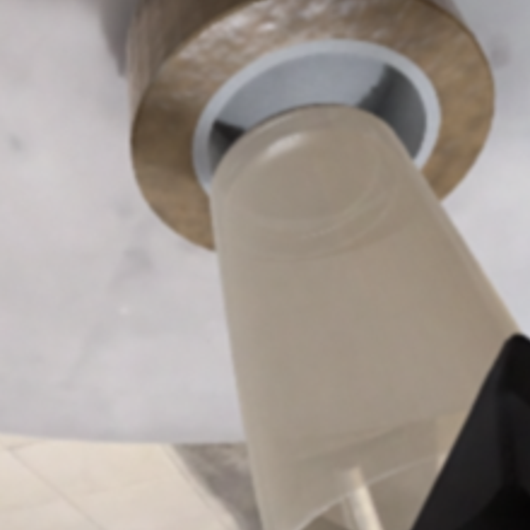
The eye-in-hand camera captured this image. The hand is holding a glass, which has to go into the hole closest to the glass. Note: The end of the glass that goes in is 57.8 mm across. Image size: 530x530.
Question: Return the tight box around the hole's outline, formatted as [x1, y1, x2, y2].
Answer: [207, 52, 426, 219]

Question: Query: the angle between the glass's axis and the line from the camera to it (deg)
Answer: 46.1°

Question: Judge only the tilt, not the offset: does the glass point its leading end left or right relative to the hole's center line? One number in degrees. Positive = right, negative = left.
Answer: -3.5

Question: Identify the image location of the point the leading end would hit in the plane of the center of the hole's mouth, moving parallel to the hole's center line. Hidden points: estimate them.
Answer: (304, 172)

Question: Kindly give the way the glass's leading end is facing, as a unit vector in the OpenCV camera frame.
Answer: [-0.33, -0.78, 0.53]

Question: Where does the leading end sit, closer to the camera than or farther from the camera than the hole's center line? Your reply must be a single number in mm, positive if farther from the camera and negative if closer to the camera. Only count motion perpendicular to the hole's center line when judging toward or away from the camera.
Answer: 9.3

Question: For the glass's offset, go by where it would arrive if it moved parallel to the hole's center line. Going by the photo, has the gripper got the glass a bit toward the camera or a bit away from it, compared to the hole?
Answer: A bit away from the camera, 9.3 mm.

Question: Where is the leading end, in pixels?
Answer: (305, 176)

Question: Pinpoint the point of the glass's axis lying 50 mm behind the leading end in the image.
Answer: (360, 323)

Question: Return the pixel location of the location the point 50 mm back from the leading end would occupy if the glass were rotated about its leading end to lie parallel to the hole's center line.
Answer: (347, 326)

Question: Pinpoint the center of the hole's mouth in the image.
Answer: (318, 143)

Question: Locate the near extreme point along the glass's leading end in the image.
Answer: (284, 106)
